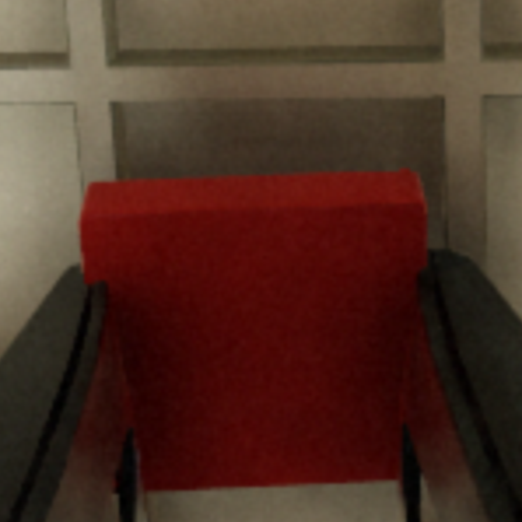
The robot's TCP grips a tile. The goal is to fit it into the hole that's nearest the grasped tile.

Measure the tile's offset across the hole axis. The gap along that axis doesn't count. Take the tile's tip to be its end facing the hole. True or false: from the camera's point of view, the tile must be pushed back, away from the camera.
False

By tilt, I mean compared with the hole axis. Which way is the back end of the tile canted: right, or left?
It's canted right.

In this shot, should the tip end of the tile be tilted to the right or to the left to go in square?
It should be tilted to the right.

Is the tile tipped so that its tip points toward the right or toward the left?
Its tip points toward the left.

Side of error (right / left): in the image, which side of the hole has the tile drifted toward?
Left

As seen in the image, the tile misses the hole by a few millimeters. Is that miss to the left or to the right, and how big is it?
To the left, 1 mm

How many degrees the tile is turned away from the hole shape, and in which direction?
1.7° clockwise

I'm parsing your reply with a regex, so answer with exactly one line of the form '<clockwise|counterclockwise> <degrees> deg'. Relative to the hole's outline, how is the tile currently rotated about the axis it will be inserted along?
clockwise 1.7 deg

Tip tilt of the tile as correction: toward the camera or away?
As correction, the tip should be tilted 4.3° away from the camera.

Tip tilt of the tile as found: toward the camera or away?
As found, the tip is tilted 4.3° toward the camera.
